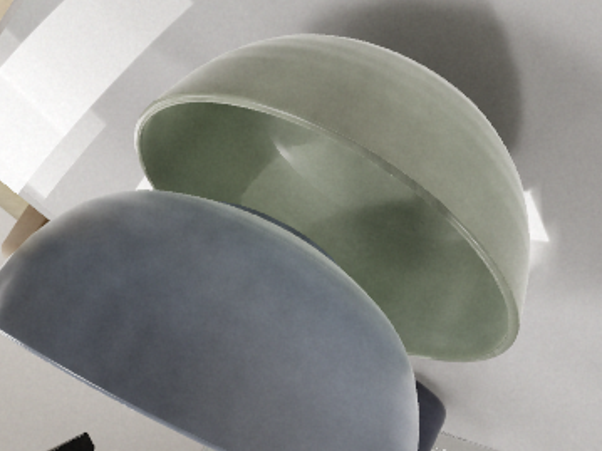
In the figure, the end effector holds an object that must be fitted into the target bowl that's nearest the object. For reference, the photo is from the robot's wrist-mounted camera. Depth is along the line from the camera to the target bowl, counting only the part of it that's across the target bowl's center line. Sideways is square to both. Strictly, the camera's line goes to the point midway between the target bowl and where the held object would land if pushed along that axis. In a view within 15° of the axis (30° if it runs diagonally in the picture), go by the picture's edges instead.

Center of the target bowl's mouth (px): (312, 254)
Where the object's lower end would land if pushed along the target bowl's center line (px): (278, 235)
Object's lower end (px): (268, 252)

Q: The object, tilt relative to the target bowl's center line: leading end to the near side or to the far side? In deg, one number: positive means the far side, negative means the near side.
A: 2

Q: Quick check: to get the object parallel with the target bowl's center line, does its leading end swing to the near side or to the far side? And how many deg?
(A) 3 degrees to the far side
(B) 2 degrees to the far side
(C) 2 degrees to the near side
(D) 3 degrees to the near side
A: C
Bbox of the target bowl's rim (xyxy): [141, 104, 509, 358]

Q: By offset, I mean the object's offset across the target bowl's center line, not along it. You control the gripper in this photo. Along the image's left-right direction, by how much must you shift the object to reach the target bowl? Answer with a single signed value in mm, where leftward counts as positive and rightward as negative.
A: -12 mm
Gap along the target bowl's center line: 6 mm
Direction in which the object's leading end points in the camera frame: [0.39, -0.87, 0.30]
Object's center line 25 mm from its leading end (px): (229, 324)
